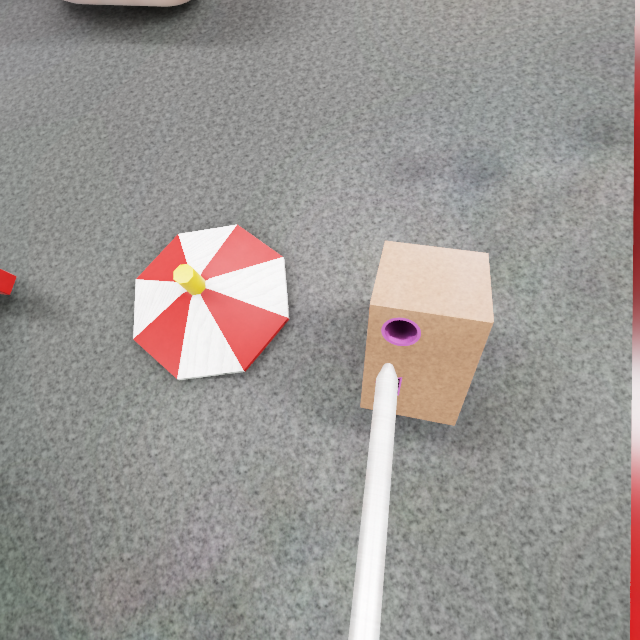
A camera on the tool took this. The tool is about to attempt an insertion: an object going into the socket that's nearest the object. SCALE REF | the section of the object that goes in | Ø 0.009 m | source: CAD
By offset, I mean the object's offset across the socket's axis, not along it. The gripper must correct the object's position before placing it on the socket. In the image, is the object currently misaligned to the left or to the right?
To the left
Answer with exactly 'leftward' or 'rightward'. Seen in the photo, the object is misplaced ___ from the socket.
leftward
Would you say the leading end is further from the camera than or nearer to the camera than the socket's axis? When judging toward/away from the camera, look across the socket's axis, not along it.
Further
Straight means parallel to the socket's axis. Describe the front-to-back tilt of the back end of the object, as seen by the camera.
Leaning away from the camera
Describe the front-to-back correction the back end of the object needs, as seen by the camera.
Leaning toward the camera
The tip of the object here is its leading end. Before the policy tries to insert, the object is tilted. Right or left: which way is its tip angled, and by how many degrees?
Left, 3 degrees
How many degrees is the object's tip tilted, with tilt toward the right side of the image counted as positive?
-3°
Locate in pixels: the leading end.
[388, 365]
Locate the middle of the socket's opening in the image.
[400, 332]
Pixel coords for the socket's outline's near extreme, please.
[402, 320]
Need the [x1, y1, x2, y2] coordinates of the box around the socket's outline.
[384, 320, 417, 343]
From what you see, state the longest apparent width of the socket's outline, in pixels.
33
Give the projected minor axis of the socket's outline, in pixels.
23
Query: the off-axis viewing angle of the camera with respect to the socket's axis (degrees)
44
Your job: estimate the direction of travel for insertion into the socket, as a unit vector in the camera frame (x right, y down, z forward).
[0.24, -0.67, 0.71]
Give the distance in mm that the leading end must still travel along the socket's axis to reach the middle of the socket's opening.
13.0 mm
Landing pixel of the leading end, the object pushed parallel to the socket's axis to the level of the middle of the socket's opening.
[392, 343]
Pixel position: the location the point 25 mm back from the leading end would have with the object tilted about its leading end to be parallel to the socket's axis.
[380, 413]
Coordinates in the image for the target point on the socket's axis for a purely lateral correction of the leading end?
[397, 354]
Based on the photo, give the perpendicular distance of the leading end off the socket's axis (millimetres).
8.3
